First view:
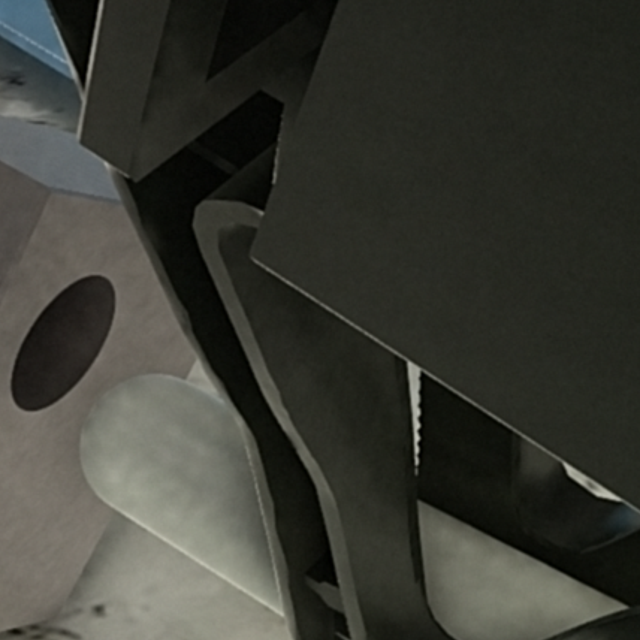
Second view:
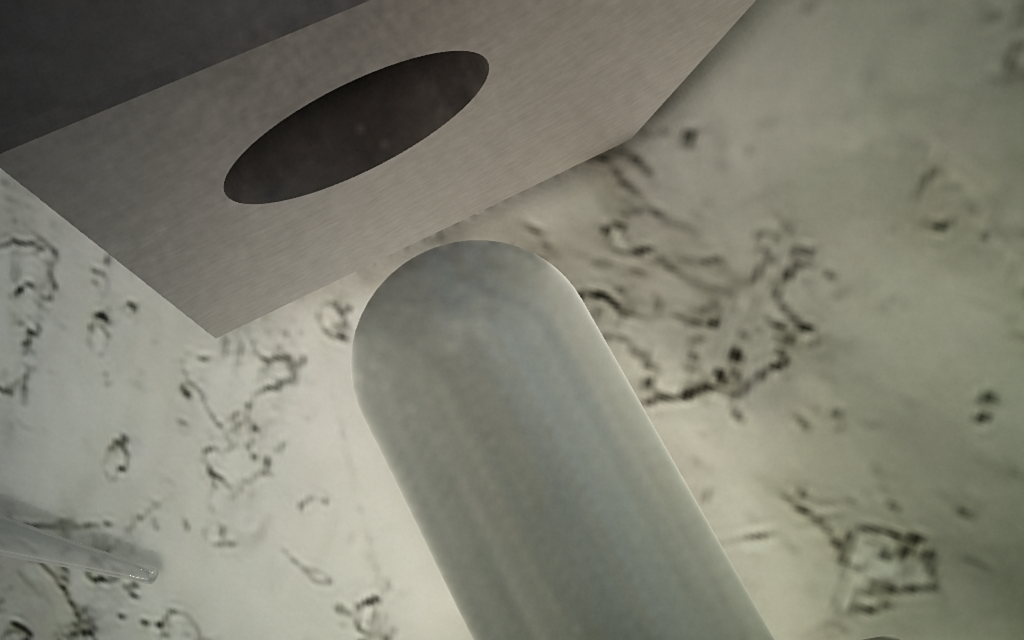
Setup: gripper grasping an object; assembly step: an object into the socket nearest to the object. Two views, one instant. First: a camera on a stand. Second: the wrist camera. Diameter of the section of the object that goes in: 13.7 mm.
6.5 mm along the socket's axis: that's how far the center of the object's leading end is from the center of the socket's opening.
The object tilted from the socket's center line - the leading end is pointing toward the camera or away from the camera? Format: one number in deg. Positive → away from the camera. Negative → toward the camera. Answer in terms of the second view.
3.2
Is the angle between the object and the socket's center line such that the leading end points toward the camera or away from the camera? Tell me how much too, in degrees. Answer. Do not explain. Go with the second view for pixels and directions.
3.2° away
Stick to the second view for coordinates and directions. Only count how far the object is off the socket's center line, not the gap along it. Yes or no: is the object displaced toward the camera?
No
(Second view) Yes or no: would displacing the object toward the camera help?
Yes
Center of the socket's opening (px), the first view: x=64, y=345
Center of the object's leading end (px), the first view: x=97, y=415
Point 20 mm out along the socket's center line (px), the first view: x=228, y=448
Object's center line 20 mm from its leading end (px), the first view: x=271, y=514
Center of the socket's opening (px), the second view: x=360, y=132
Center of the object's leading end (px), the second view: x=420, y=256
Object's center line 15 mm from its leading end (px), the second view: x=547, y=497
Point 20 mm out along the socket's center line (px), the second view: x=540, y=478
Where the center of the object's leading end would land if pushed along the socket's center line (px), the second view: x=366, y=154
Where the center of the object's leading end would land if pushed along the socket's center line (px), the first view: x=48, y=382
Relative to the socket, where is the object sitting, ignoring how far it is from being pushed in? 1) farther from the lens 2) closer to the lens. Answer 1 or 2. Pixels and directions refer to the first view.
1
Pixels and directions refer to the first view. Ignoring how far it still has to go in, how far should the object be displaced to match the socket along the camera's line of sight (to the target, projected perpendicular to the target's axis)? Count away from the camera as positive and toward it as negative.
-2 mm
